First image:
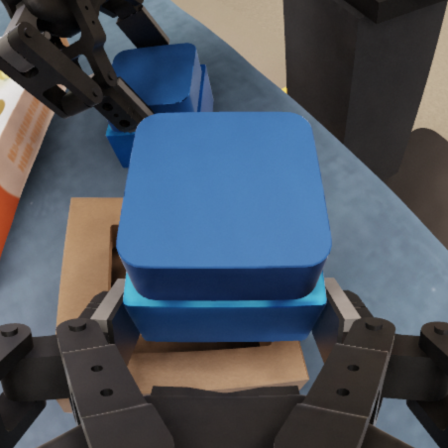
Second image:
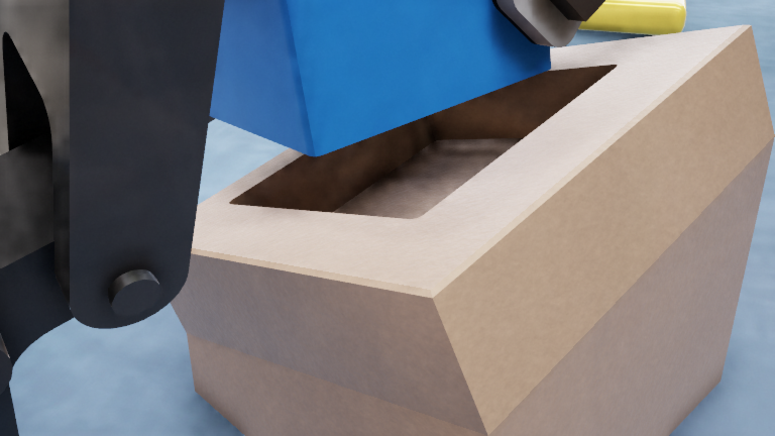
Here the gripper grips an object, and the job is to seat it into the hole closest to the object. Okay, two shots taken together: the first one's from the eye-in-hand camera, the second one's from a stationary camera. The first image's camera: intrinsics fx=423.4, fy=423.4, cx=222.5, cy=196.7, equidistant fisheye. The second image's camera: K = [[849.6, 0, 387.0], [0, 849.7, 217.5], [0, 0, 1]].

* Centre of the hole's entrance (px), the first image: (184, 281)
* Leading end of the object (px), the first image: (225, 268)
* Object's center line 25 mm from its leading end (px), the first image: (224, 237)
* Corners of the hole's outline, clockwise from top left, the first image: (110, 224), (245, 223), (272, 345), (107, 353)
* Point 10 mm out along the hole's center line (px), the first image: (186, 268)
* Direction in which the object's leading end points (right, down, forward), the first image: [0.01, 0.59, 0.81]
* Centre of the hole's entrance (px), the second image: (415, 136)
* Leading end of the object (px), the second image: (358, 86)
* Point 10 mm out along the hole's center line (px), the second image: (399, 95)
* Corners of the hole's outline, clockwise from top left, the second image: (225, 203), (414, 83), (620, 63), (417, 219)
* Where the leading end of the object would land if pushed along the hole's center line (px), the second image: (377, 133)
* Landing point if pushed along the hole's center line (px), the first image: (220, 284)
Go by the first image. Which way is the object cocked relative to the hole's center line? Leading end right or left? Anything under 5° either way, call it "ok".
Right
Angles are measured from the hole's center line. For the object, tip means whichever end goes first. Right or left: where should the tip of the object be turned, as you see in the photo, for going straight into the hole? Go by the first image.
left
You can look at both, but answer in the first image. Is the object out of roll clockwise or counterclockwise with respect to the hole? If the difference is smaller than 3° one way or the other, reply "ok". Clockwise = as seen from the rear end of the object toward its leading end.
Clockwise
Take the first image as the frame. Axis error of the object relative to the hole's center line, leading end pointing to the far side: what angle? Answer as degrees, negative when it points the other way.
10
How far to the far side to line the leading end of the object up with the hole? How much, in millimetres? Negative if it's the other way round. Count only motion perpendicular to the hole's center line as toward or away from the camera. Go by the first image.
-2.3
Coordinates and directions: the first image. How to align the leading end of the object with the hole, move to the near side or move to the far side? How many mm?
2.3 mm to the near side
